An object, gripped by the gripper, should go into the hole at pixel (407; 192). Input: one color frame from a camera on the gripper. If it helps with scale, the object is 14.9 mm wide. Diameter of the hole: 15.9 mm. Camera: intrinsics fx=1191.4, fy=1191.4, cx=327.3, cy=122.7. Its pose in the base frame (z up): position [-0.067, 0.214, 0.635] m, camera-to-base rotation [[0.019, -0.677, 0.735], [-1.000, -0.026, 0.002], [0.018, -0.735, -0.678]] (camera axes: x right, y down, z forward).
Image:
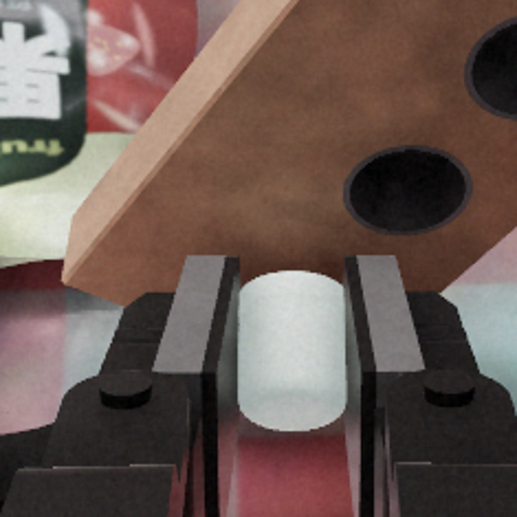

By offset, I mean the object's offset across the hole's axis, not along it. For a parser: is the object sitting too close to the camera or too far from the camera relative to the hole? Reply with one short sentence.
It is too far from the camera.
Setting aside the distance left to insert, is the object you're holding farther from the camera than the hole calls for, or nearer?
Farther
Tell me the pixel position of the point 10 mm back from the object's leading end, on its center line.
(292, 367)
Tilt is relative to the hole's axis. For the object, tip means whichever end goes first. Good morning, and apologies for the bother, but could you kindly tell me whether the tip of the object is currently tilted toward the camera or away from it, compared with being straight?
Toward
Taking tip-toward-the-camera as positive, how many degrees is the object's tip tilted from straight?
10 degrees
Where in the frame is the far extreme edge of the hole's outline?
(408, 231)
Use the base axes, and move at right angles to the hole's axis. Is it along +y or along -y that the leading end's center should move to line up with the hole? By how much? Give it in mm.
15.8 mm -y
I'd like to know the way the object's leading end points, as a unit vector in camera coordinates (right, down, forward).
[-0.01, -0.79, 0.61]
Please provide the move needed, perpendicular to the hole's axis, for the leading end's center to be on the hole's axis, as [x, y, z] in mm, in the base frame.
[0.8, -15.8, 7.1]
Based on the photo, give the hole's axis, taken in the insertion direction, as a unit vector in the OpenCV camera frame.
[-0.03, -0.68, 0.73]
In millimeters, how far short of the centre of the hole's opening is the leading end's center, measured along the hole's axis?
12.5 mm
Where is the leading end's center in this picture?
(293, 298)
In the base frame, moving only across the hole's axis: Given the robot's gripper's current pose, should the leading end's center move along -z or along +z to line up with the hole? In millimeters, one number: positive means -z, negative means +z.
-7.1
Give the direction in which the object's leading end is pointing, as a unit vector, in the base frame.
[0.99, 0.03, 0.17]
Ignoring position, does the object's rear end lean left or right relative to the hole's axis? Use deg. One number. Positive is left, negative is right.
+2
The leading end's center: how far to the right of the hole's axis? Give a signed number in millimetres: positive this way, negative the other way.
-16.3
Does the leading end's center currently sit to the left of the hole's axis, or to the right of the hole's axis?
left
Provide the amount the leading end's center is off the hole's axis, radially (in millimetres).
17.3
